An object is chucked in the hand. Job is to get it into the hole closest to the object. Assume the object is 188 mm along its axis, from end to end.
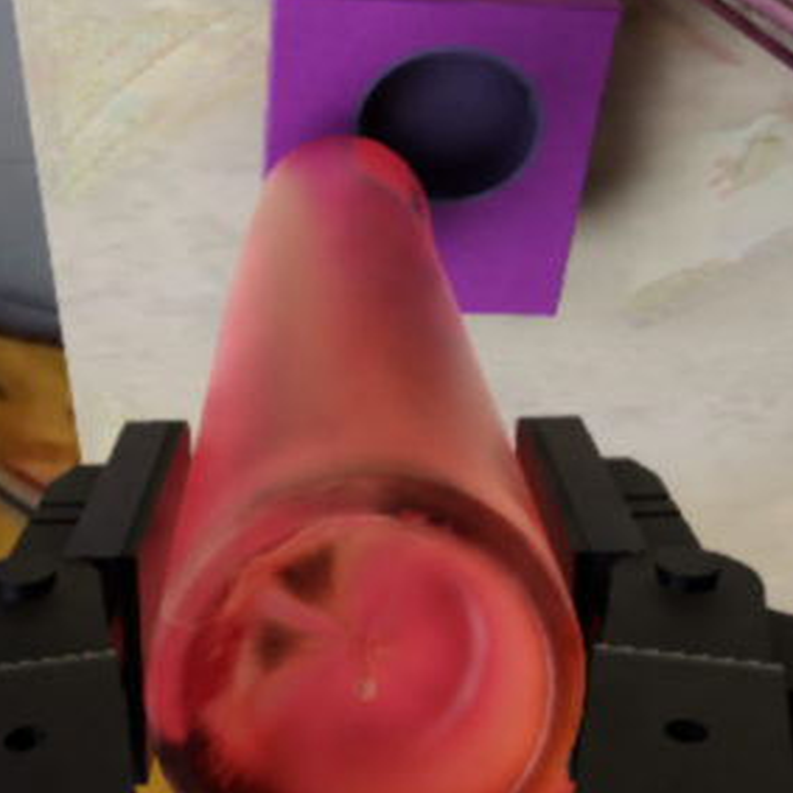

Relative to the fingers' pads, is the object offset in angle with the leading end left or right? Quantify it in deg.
left, 1 deg
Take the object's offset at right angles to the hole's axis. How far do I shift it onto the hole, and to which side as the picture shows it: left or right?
25 mm to the right
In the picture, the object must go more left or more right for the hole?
More right
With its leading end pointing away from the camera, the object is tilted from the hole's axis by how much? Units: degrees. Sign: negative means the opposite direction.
25
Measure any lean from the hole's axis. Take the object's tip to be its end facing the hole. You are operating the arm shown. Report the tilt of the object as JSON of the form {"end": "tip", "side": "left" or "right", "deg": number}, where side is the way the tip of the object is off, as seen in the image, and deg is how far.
{"end": "tip", "side": "left", "deg": 2}
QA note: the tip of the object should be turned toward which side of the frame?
Right
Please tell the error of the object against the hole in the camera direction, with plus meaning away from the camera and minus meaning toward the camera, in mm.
+14 mm
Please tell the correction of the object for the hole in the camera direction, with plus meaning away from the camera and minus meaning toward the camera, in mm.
-14 mm
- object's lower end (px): (342, 218)
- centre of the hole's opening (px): (447, 129)
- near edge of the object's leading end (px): (329, 133)
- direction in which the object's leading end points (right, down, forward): [-0.02, -0.18, 0.98]
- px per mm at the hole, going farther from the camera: 3.9
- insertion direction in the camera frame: [-0.04, -0.58, 0.82]
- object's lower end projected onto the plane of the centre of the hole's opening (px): (340, 195)
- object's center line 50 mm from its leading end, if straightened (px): (352, 376)
